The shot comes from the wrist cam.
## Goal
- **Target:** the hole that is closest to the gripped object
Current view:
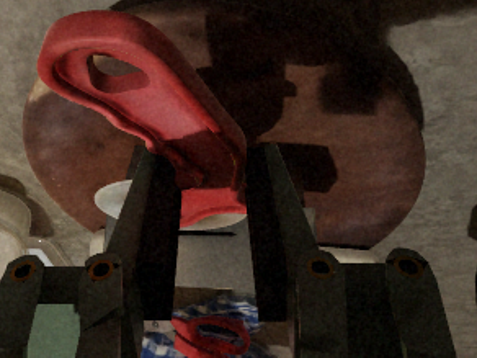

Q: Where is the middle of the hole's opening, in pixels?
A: (180, 232)

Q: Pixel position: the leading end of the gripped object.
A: (177, 229)

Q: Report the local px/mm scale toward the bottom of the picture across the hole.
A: 2.1

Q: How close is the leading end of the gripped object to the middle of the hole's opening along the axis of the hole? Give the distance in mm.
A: Can't tell exactly when looking along the axis: probably 0 to 18 mm. A look from the side would help.

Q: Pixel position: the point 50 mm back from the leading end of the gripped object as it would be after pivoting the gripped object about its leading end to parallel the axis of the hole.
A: (167, 230)

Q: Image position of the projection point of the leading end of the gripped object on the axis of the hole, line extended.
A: (180, 232)

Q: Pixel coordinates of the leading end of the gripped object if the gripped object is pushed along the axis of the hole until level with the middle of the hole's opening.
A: (177, 229)

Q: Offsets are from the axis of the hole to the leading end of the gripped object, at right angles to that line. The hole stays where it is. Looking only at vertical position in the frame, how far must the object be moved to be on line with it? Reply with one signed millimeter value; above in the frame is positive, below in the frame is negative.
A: -1.4 mm

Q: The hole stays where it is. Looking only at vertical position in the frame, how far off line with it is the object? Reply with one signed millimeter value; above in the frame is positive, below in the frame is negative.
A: +1.4 mm

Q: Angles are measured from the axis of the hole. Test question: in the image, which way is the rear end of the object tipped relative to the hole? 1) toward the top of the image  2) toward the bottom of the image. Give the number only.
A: 1

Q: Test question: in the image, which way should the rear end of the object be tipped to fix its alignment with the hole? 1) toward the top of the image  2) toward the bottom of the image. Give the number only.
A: 2
